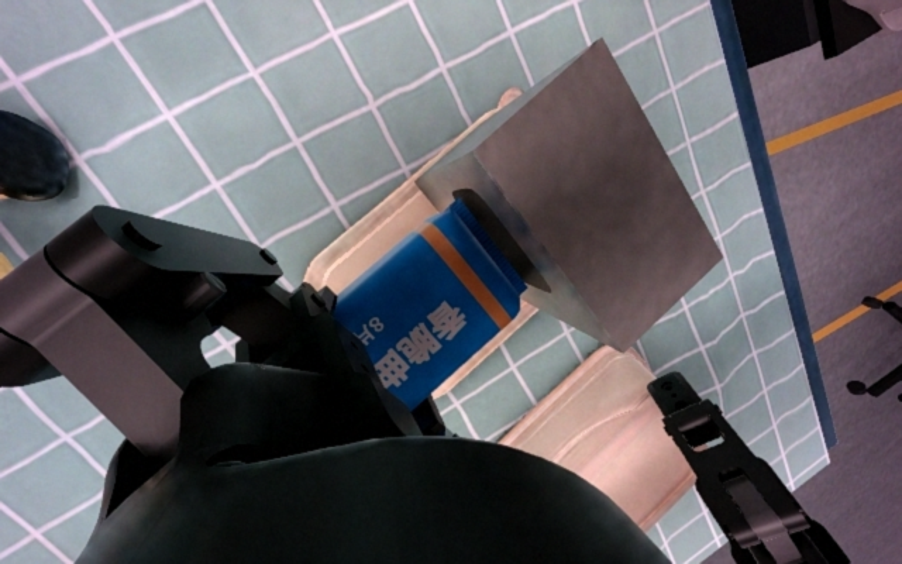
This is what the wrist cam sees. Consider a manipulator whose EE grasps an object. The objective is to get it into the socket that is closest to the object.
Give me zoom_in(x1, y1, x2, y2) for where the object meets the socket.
zoom_in(400, 110, 660, 370)
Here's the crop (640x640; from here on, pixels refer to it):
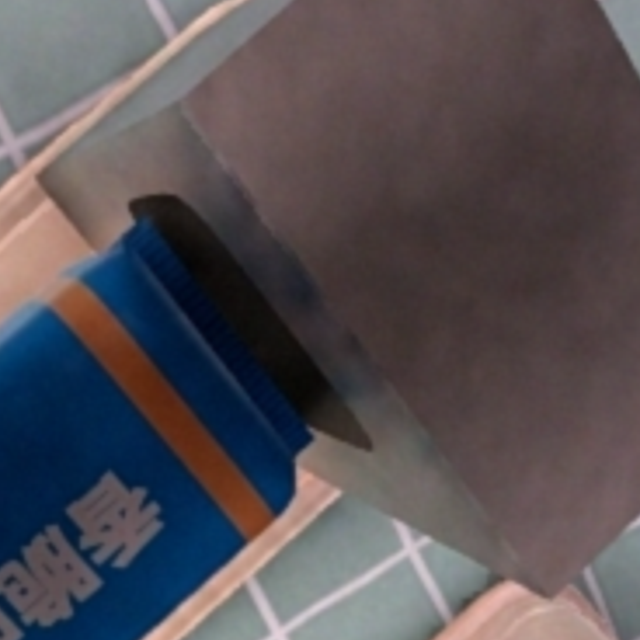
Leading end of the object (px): (233, 332)
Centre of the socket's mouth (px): (245, 323)
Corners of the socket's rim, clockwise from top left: (117, 202), (181, 188), (390, 461), (290, 419)
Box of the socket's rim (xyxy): [117, 188, 390, 461]
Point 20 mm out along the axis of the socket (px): (162, 398)
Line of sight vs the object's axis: 77°
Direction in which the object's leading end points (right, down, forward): [0.75, -0.66, 0.07]
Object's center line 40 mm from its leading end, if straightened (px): (63, 486)
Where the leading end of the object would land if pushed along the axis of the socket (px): (247, 319)
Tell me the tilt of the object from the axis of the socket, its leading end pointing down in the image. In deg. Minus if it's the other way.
1
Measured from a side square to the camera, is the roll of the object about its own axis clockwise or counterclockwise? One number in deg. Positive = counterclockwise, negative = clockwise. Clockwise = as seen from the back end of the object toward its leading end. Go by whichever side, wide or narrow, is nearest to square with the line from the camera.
-16
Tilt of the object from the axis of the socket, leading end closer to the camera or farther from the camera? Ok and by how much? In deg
0°
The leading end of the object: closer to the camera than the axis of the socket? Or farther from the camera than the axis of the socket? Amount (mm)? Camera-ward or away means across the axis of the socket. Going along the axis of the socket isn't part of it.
Unclear from this view: probably between 5.0 mm closer and 7.0 mm farther. A closer look or another angle would help.
